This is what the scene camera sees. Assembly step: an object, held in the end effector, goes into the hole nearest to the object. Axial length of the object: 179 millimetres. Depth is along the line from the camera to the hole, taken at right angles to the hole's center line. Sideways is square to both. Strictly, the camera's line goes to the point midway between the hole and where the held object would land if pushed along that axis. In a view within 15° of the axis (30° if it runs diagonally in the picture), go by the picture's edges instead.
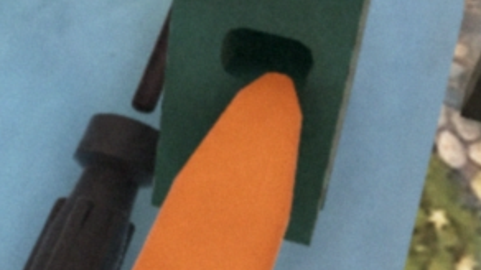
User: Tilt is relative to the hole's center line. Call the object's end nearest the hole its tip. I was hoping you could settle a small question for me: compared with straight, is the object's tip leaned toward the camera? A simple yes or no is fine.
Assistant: Yes
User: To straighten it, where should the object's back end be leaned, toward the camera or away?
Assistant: It should be leaned toward the camera.
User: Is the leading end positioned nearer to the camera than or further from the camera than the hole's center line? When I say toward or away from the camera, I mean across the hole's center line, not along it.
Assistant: Further
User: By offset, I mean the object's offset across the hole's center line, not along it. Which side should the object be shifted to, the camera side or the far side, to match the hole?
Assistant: The camera side, 3.3 mm.
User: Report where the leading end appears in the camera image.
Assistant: [277, 85]
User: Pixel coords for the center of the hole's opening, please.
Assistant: [266, 59]
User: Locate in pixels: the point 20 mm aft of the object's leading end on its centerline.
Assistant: [246, 162]
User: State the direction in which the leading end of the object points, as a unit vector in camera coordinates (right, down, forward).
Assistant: [0.16, -0.49, 0.86]
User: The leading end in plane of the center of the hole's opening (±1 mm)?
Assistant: Yes
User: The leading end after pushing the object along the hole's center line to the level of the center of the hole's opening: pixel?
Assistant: [278, 83]
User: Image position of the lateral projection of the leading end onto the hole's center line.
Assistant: [265, 61]
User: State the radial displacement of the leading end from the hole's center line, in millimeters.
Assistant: 4.9
